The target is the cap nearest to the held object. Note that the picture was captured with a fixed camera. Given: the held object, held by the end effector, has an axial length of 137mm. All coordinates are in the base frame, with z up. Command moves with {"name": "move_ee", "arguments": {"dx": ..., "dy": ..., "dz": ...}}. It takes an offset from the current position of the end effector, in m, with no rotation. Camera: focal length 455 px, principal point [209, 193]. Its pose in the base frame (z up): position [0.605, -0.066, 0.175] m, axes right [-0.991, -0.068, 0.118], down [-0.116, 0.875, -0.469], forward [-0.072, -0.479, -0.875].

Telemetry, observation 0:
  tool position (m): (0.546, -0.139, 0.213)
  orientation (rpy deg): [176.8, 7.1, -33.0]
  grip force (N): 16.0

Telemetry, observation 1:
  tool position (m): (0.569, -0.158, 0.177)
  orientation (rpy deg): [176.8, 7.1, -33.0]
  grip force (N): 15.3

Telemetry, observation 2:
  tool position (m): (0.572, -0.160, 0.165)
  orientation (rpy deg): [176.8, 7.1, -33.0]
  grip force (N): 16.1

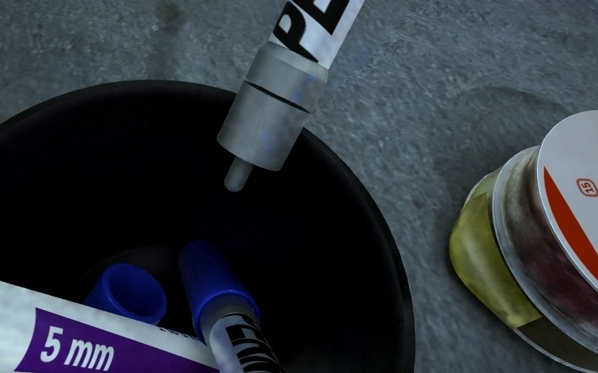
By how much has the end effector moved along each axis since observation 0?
(0.026, -0.021, -0.048)
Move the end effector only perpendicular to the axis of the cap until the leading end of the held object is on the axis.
{"name": "move_ee", "arguments": {"dx": 0.000, "dy": -0.005, "dz": -0.003}}
